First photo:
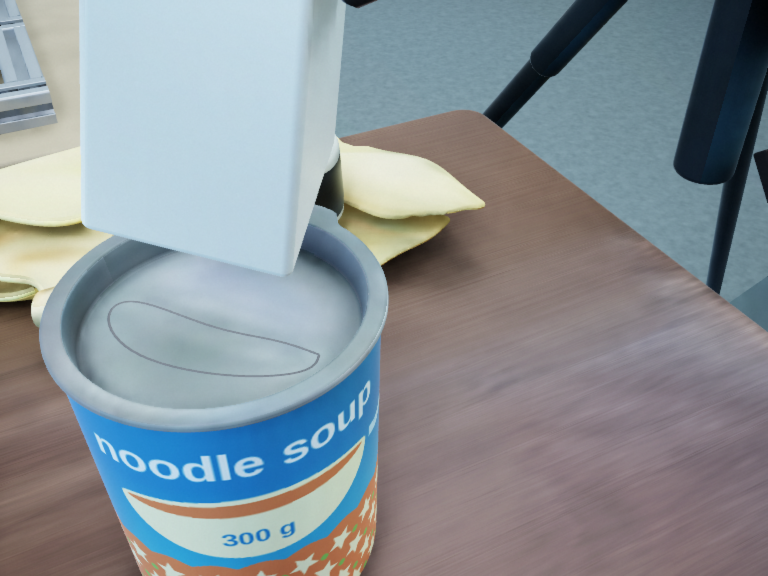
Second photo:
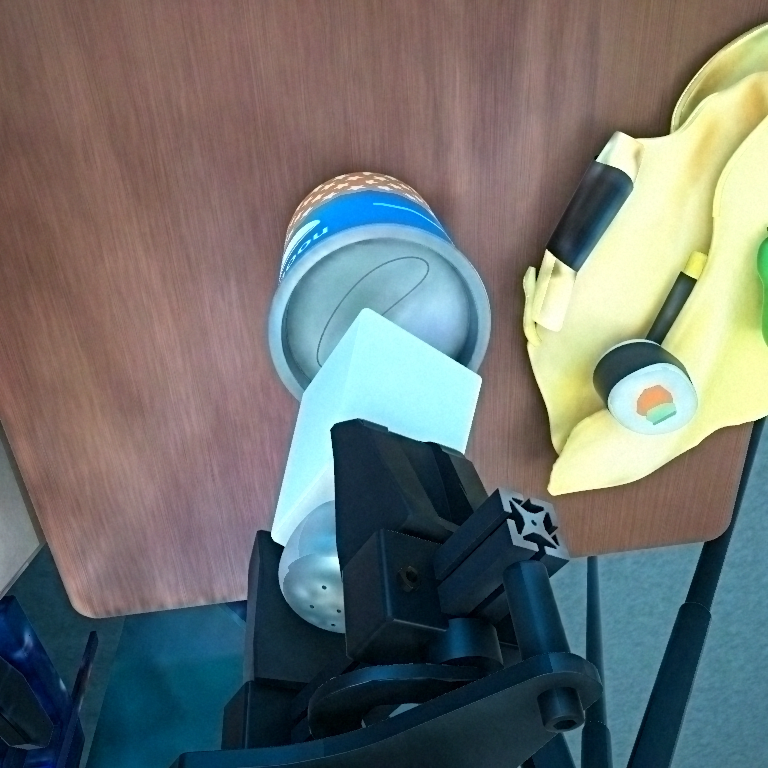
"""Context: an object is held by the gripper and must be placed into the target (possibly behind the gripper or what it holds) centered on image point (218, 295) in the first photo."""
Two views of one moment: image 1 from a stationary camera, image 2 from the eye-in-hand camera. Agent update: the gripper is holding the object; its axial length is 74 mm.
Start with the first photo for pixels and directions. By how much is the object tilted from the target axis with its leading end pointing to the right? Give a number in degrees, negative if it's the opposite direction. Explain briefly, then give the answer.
Leading end at [218, 182]
30 mm back along its center line: [224, 35]
If it were straight, that would be at [191, 13]
The difference has a component of 28.8 px to the right
At about 6.76 px/mm, that's 28.8 / 6.76 = 4.3 mm
Its tail end leans asin(4.3 / 30) = 8° that way, so its leading end points to the left
Answer: -8
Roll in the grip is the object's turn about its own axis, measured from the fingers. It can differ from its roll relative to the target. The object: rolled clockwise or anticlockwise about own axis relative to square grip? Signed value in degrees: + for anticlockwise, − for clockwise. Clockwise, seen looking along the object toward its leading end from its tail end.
-2
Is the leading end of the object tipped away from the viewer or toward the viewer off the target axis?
away
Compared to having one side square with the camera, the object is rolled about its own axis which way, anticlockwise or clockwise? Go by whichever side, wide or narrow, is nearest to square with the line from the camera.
clockwise
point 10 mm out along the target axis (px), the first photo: [210, 254]
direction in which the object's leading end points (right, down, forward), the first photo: [-0.19, 0.63, 0.76]
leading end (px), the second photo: [390, 385]
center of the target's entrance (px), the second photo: [381, 334]
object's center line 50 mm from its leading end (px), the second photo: [359, 518]
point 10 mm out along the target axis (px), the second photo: [385, 349]
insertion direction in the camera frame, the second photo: [-0.11, -0.48, 0.87]
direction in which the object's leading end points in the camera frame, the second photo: [0.14, -0.56, 0.81]
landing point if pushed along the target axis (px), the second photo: [380, 345]
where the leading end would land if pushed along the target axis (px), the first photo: [235, 291]
